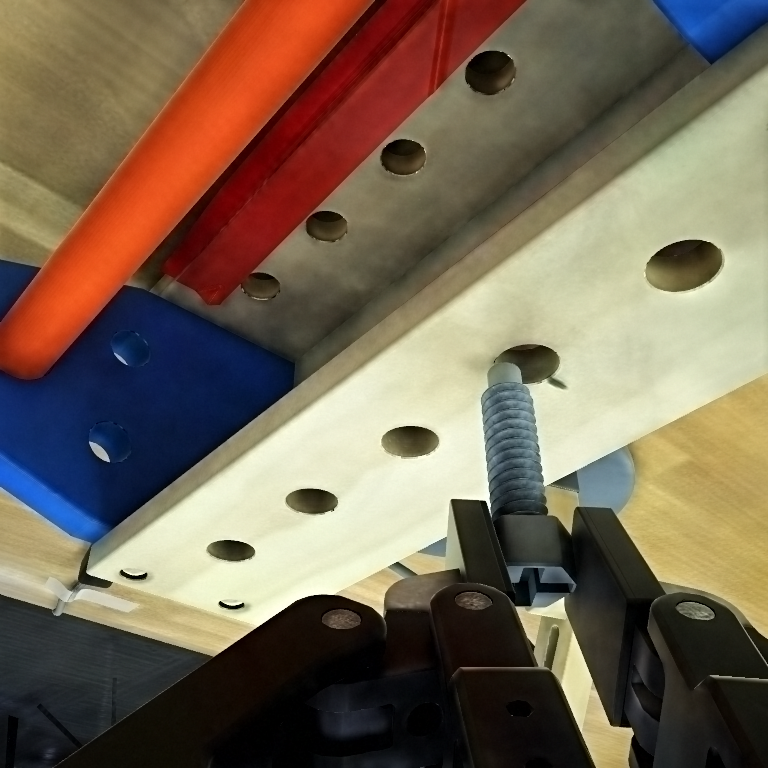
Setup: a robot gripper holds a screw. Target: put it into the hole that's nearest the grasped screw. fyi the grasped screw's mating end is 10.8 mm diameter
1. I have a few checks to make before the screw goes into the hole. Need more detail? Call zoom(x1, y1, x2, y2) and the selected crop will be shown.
zoom(340, 320, 600, 580)
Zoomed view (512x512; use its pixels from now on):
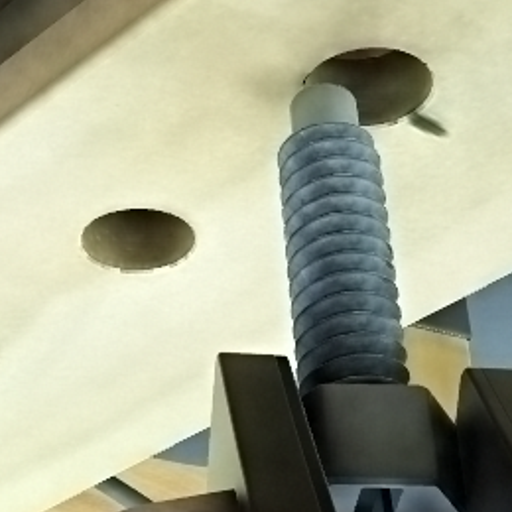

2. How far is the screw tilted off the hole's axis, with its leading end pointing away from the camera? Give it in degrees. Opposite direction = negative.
2

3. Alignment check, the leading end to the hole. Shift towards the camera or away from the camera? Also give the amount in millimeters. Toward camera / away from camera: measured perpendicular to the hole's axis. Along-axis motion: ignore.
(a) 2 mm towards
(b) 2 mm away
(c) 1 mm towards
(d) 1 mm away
b

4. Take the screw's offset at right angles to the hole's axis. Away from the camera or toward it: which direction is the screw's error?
Toward the camera.

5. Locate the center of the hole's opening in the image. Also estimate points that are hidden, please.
[367, 89]

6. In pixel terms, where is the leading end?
[322, 102]

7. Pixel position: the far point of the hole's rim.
[371, 128]

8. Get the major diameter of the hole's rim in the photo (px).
130

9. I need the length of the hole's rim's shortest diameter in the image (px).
78

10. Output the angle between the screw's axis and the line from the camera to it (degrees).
51

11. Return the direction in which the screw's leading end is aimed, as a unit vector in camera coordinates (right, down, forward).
[0.00, -0.78, 0.63]

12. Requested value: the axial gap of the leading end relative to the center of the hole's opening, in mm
2

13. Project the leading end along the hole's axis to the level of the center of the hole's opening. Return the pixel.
[320, 84]
